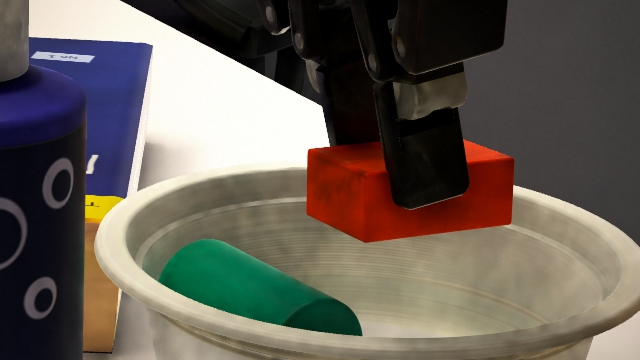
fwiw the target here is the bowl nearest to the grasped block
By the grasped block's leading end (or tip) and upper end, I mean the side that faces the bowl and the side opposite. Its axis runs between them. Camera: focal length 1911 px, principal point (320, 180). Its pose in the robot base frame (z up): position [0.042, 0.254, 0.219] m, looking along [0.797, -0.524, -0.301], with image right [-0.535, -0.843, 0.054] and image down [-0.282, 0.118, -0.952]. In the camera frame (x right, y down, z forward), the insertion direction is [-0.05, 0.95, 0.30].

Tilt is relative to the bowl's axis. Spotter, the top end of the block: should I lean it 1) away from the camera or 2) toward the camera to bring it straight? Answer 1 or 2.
2

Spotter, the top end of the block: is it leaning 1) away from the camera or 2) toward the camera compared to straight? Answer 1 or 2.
1
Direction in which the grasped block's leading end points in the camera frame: [-0.02, 0.97, 0.25]

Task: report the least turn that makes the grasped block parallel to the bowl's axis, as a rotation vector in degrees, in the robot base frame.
[0, -4, 0]
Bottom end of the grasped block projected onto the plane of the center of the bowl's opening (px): (407, 231)
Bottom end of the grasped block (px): (408, 220)

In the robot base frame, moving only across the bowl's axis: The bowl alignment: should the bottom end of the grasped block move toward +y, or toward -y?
+y

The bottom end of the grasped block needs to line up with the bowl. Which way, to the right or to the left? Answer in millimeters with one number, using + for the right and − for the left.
-9

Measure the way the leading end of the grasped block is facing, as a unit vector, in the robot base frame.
[-0.06, 0.00, -1.00]
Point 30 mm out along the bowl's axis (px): (380, 141)

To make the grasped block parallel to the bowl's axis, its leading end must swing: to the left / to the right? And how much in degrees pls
2° left

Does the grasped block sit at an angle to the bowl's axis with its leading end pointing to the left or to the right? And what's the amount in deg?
2° right

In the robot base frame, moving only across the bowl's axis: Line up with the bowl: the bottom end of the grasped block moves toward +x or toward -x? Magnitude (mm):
4 mm -x
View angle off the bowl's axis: 71°
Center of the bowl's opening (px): (373, 243)
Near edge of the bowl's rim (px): (365, 336)

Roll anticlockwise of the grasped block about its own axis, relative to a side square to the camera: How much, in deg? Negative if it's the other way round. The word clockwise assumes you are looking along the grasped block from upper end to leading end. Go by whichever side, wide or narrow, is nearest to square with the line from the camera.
30
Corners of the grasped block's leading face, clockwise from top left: (305, 215), (452, 198), (512, 225), (360, 245)

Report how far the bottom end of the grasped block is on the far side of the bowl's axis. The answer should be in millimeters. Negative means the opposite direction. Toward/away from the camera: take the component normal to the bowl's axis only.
12

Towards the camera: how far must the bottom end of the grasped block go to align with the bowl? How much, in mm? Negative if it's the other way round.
12
